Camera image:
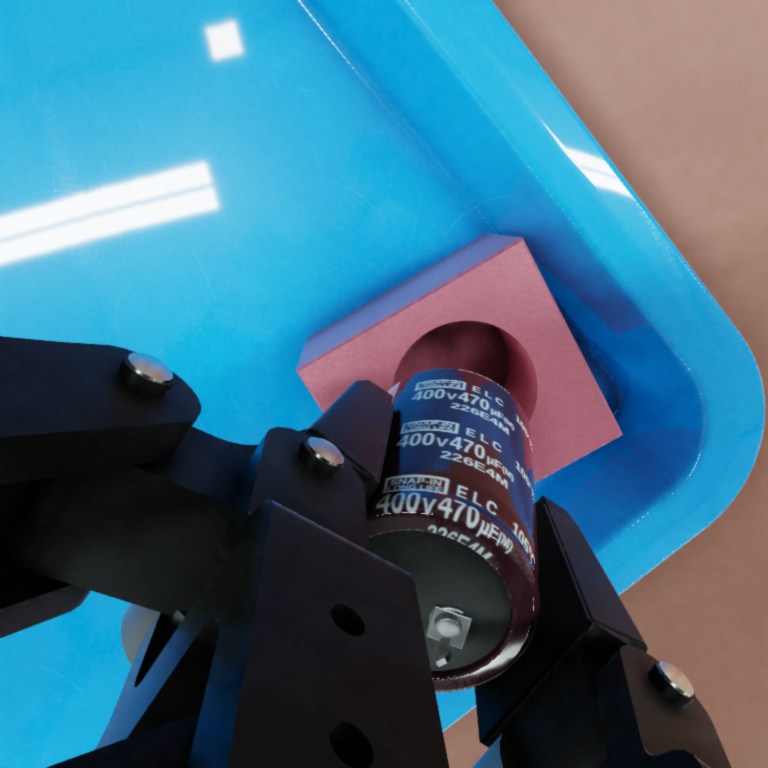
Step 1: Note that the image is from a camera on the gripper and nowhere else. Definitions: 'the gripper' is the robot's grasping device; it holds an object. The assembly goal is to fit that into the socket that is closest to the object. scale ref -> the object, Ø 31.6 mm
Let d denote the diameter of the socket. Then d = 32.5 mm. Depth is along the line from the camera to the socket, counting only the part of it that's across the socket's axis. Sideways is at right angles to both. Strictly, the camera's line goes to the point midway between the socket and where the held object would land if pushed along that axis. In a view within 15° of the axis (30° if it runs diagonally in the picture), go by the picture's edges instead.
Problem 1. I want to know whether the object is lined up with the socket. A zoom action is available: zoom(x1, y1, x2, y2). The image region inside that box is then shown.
zoom(260, 290, 650, 680)
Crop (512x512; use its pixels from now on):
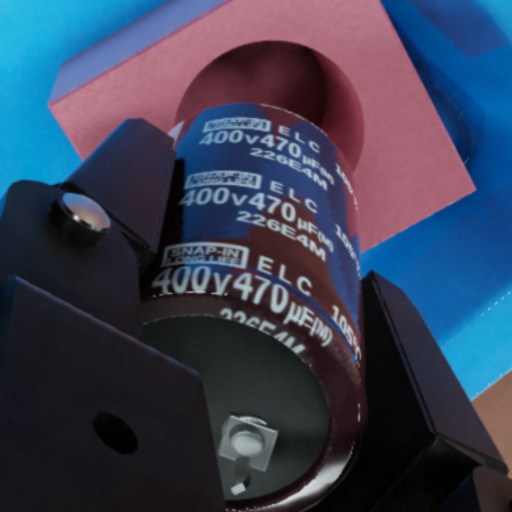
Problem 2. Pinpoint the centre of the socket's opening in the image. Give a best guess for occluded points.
(269, 135)
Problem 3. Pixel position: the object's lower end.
(248, 198)
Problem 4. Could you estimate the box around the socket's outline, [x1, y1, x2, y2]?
[173, 40, 364, 226]
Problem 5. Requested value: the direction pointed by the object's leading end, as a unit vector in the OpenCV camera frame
[0.18, -0.40, 0.90]
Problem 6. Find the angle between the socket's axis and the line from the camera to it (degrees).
18
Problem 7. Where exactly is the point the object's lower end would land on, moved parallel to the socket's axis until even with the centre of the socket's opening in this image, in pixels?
(232, 161)
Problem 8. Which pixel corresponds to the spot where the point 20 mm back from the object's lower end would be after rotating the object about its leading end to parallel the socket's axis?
(272, 250)
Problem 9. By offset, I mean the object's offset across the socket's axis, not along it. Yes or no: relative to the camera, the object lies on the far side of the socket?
Yes
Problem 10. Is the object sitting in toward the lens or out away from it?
out
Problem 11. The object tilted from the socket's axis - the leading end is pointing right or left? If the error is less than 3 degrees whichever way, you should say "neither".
Right
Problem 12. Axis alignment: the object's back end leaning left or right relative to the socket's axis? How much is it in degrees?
16 degrees left
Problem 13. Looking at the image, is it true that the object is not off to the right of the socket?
Yes
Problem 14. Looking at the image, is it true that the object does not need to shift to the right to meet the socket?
No
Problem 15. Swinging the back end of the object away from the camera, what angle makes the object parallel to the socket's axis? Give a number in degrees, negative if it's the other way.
-2
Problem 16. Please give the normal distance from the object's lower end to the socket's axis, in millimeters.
7.6
